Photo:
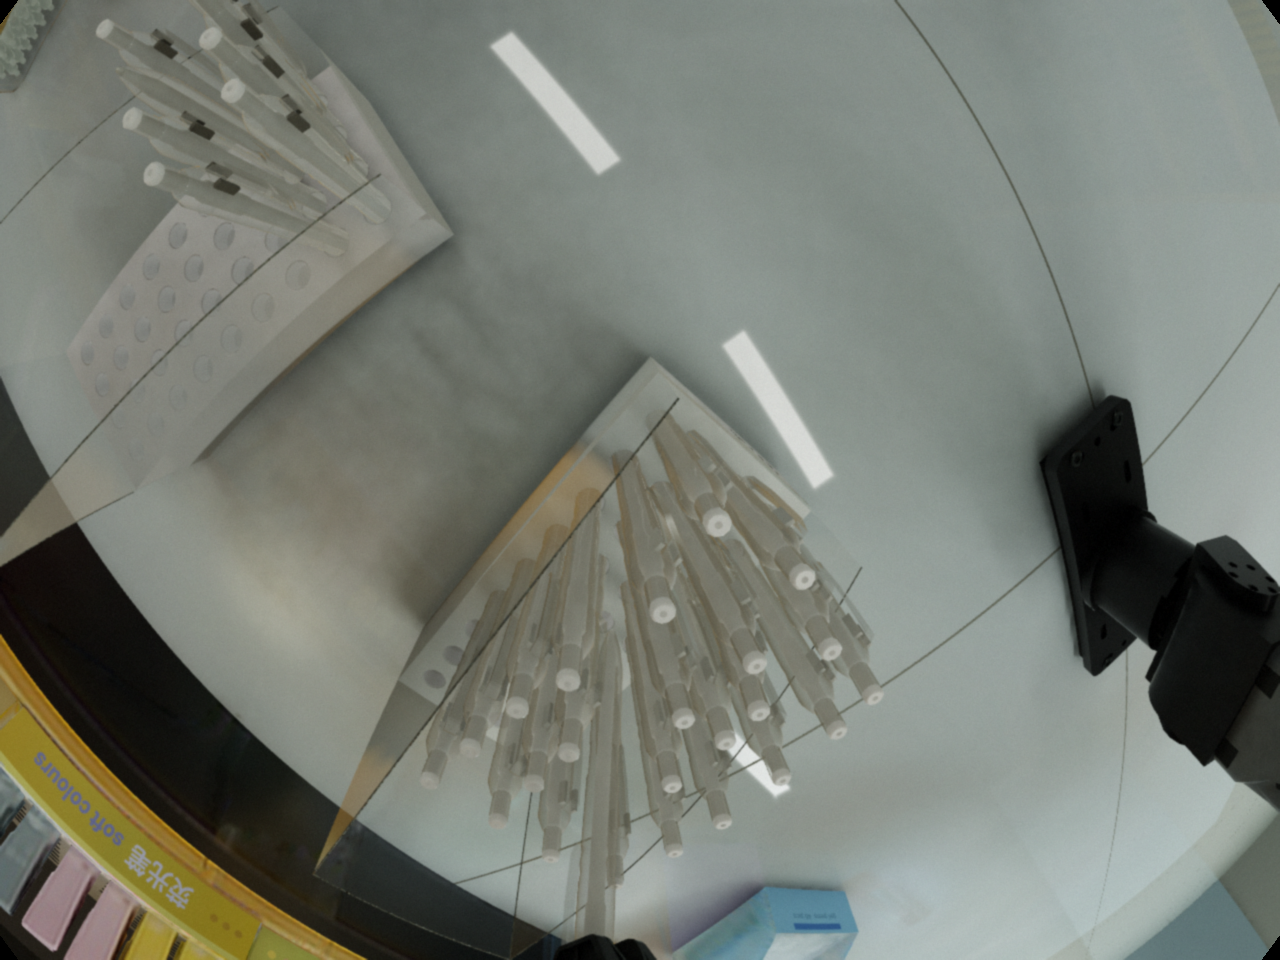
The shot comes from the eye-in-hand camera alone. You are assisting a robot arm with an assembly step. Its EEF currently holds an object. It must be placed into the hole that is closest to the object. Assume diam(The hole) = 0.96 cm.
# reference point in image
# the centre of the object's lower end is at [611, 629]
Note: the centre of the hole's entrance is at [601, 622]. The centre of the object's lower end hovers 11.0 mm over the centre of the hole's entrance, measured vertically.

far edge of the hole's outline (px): [600, 632]
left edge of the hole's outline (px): [588, 621]
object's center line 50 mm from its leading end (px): [604, 743]
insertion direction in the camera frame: [-0.05, -0.32, 0.95]
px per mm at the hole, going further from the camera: 2.2
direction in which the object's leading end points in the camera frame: [0.01, -0.47, 0.88]
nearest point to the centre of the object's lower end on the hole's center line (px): [600, 638]

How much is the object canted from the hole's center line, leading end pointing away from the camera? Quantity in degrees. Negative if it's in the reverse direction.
-9

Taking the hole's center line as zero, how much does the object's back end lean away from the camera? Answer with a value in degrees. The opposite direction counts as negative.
9

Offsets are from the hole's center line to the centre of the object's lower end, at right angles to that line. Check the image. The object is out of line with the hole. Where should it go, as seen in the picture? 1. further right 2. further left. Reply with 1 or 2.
2

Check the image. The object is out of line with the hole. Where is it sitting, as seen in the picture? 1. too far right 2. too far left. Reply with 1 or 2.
1

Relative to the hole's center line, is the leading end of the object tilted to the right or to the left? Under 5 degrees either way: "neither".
neither

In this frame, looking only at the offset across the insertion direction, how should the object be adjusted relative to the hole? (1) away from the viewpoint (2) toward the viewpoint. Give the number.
1
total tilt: 10 degrees
